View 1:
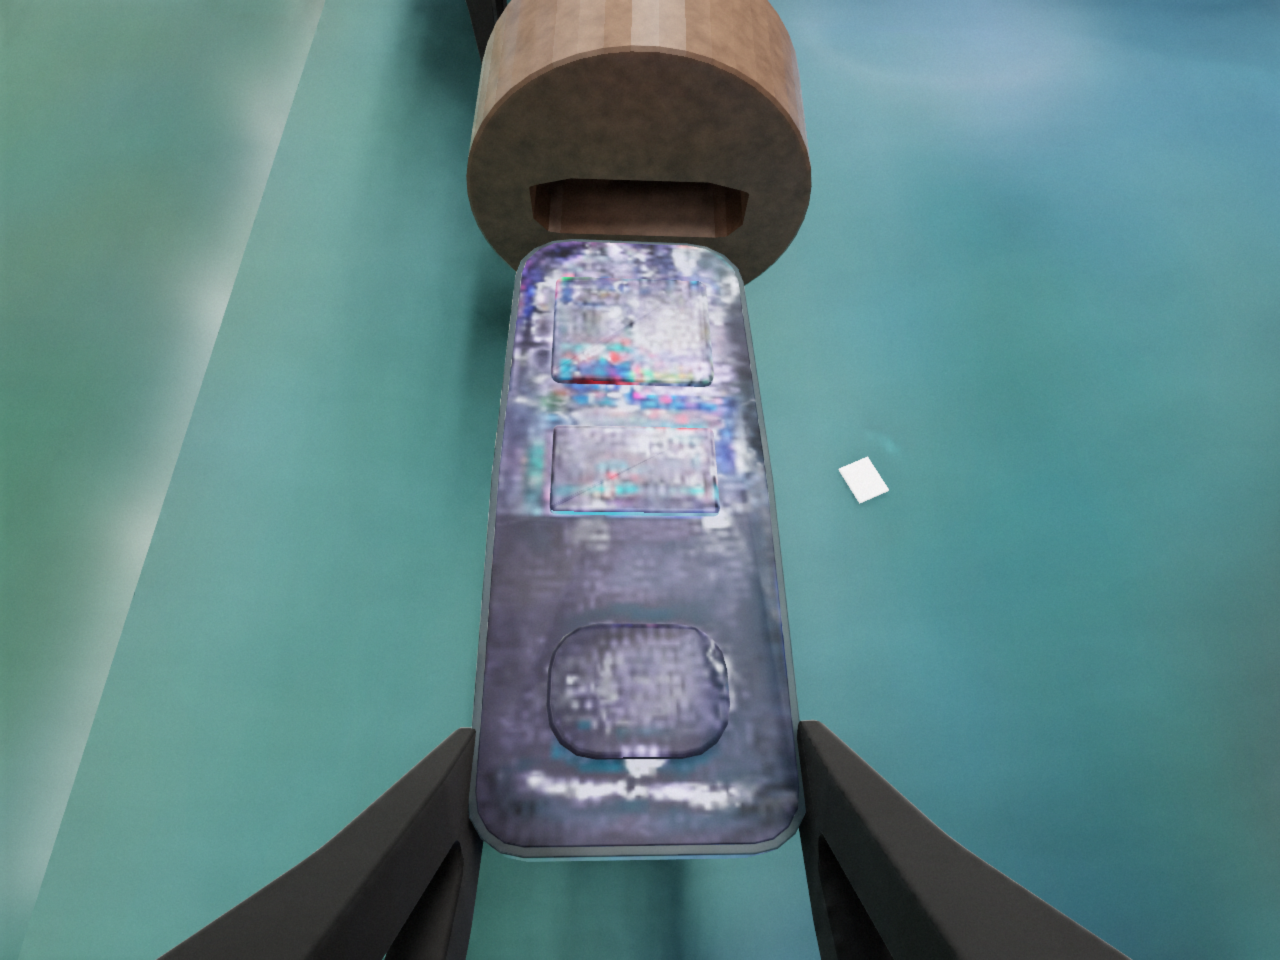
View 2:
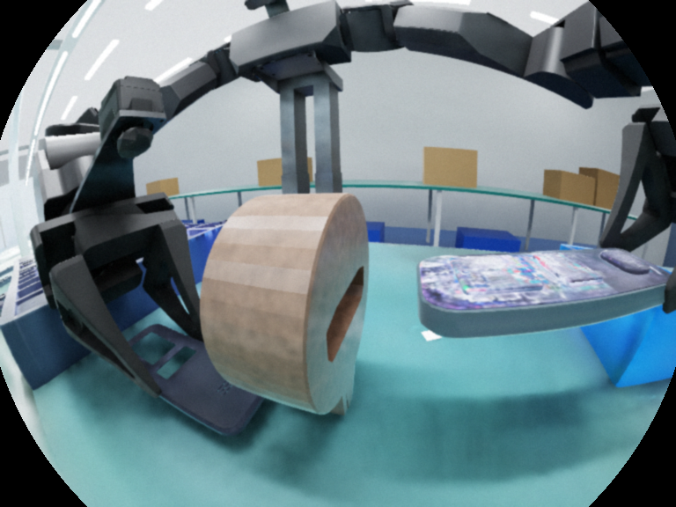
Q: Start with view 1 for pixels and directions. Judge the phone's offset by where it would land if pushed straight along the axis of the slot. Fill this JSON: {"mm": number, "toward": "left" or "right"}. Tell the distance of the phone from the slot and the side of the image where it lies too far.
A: {"mm": 2, "toward": "left"}
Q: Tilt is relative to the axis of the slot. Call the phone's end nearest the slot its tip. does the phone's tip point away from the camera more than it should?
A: yes
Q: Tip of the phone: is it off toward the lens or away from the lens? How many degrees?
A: Away from the lens, 6°
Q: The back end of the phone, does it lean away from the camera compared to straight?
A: No
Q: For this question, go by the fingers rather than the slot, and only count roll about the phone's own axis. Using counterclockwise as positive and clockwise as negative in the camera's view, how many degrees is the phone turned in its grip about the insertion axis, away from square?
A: -5°
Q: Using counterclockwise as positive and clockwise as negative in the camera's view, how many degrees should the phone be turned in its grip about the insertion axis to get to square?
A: +5°
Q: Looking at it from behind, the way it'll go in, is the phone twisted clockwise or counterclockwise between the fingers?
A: clockwise
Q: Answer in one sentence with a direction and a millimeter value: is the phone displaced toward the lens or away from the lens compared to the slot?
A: It is displaced 11 mm toward the lens.
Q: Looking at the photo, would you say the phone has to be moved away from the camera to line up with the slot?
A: Yes
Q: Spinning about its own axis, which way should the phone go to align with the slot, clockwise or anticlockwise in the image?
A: It should go anticlockwise.
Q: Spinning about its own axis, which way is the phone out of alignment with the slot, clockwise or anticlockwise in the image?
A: It's out clockwise.
